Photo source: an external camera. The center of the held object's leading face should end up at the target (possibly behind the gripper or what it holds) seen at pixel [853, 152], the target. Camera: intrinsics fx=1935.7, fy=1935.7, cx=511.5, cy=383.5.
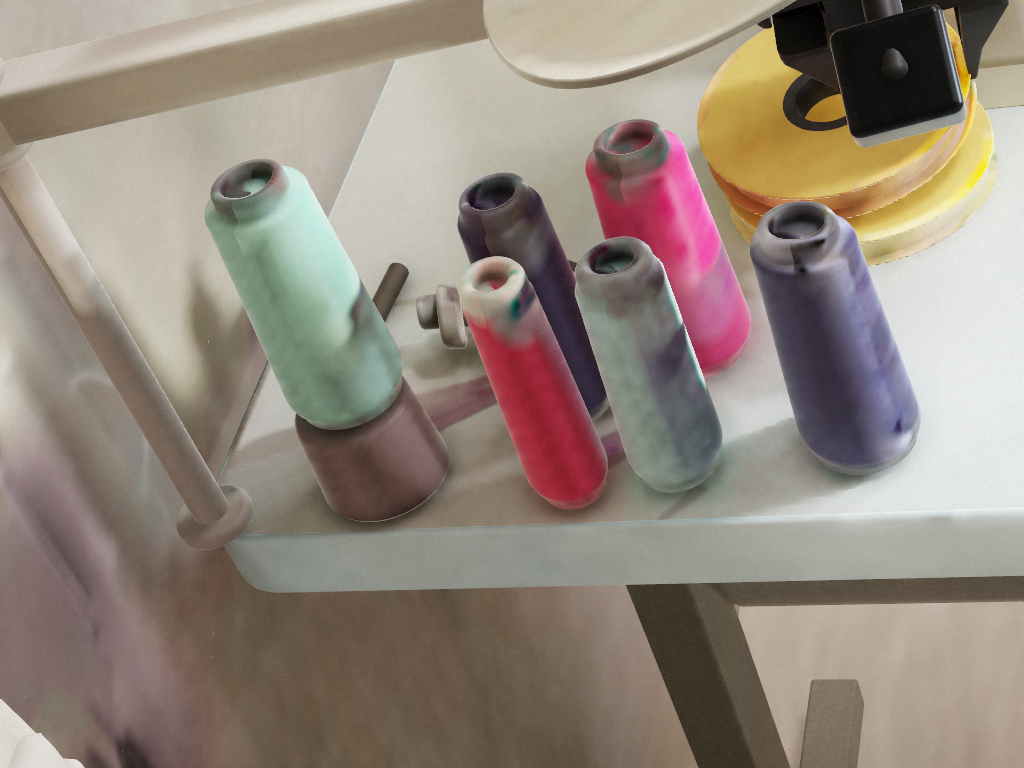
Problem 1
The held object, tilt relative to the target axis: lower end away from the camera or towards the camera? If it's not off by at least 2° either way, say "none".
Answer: Away

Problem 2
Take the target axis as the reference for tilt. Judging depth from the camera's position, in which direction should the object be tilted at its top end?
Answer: Away from the camera's position

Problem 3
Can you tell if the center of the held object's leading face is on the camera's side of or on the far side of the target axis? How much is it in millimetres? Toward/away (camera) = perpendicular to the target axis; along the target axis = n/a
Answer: Far side, 7 mm

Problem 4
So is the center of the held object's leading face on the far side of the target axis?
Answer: Yes

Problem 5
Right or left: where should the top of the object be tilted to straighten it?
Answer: right

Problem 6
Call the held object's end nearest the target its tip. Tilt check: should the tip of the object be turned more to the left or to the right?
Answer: left

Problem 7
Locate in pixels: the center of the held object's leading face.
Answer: [838, 120]

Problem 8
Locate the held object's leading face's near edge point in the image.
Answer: [861, 216]

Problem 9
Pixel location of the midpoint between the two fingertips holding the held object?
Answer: [914, 84]

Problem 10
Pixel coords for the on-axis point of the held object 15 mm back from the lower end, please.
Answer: [830, 96]

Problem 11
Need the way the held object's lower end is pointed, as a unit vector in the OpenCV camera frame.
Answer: [0.36, 0.59, 0.72]

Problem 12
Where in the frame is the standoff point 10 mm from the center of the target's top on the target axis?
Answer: [849, 134]

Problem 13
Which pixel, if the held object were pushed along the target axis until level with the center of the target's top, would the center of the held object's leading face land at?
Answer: [844, 144]
